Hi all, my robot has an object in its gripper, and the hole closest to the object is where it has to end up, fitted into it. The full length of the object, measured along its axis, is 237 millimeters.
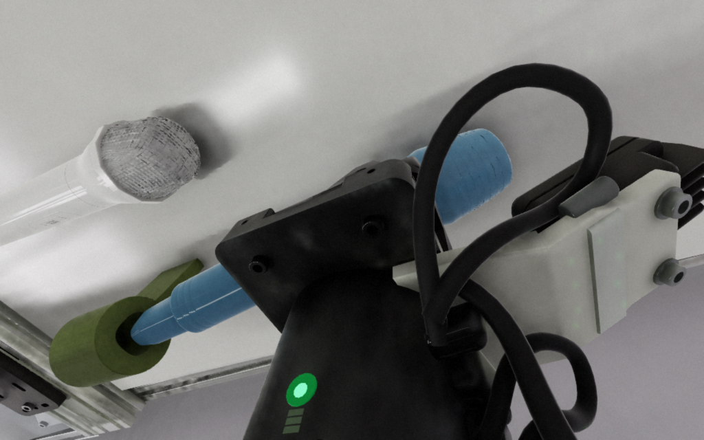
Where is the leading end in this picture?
(142,331)
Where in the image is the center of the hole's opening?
(138,333)
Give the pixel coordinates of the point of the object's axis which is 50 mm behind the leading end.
(210,297)
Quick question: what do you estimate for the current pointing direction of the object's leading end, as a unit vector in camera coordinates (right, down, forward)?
[-0.89, 0.44, 0.08]
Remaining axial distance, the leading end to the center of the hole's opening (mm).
3.5 mm
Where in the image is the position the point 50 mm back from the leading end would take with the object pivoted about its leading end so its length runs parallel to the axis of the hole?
(202,312)
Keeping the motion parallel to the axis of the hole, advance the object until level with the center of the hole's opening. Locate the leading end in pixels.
(138,333)
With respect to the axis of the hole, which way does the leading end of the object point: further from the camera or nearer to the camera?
Nearer
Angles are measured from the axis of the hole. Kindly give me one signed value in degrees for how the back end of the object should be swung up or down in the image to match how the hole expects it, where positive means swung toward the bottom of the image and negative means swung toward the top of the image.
+8°
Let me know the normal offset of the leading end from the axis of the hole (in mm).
0.1 mm
